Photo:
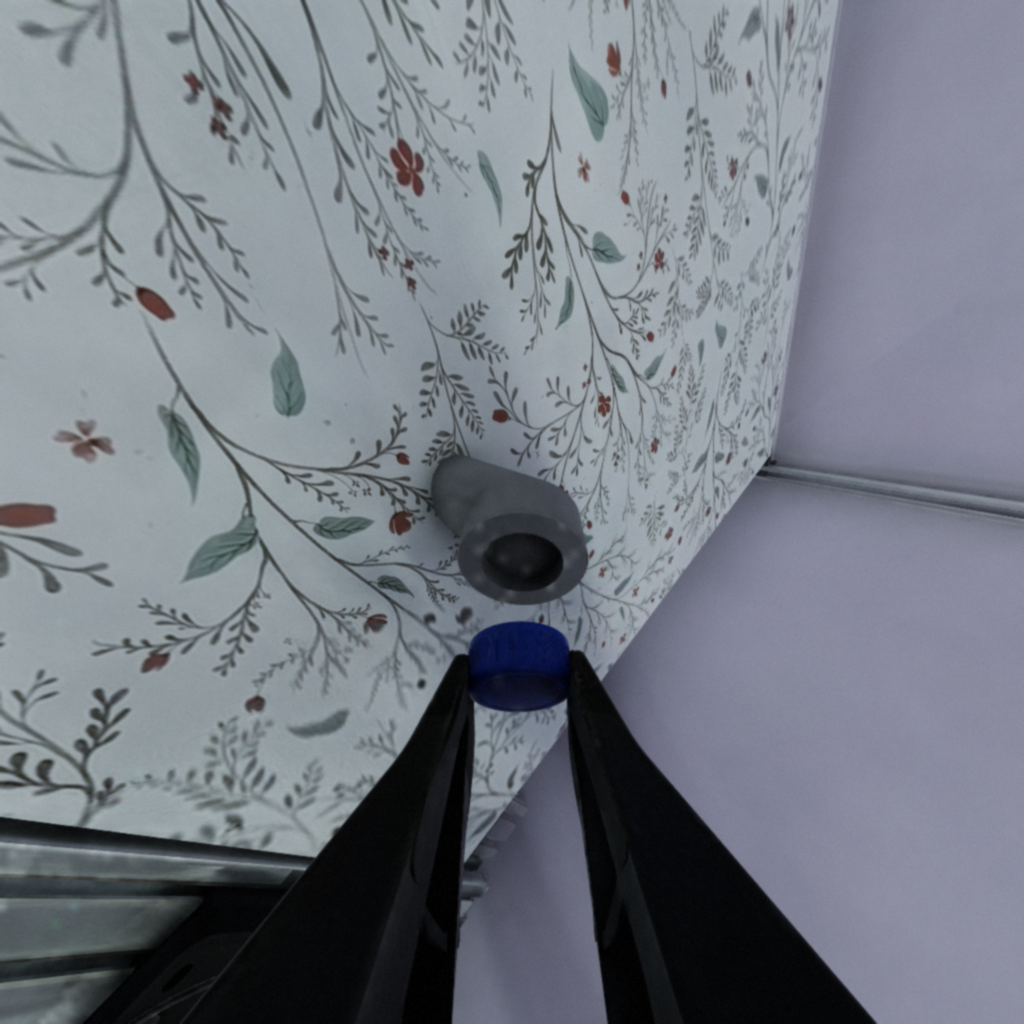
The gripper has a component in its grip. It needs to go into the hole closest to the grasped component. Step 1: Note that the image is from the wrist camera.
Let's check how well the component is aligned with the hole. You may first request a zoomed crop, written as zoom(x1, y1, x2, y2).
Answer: zoom(390, 450, 690, 750)
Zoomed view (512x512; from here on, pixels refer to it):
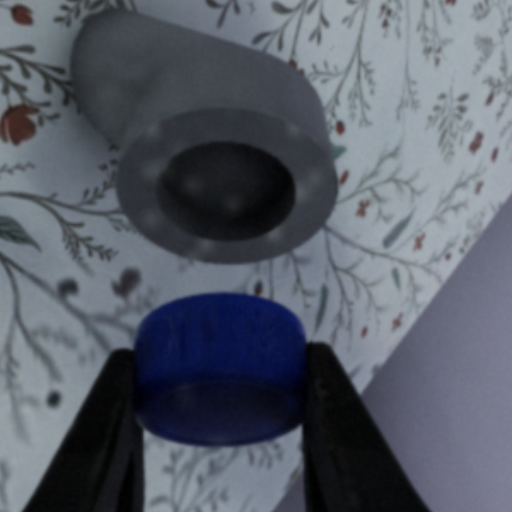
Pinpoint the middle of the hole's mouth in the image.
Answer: (225, 195)
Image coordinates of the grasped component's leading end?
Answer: (219, 340)
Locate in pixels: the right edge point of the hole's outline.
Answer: (295, 198)
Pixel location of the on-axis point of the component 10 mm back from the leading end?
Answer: (221, 399)
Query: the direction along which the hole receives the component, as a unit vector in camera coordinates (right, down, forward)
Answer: [0.05, -0.59, 0.80]
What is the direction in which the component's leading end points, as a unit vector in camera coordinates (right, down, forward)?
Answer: [-0.01, -0.63, 0.78]
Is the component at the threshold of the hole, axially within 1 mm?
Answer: no
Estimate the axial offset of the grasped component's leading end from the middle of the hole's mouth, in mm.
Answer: 34.9 mm
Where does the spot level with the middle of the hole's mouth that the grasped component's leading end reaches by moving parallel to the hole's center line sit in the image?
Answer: (225, 197)
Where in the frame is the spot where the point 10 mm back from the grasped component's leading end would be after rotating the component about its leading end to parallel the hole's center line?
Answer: (217, 398)
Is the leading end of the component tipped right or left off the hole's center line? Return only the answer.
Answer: left
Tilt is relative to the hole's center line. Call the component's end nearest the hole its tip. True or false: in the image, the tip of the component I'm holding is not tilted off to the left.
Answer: False
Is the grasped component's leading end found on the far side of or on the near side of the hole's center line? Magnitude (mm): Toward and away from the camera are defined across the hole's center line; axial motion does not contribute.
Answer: far side, 0.6 mm
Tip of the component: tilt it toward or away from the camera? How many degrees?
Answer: Away, 2°
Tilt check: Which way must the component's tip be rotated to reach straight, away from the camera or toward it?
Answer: The tip must be rotated 2° away from the camera.
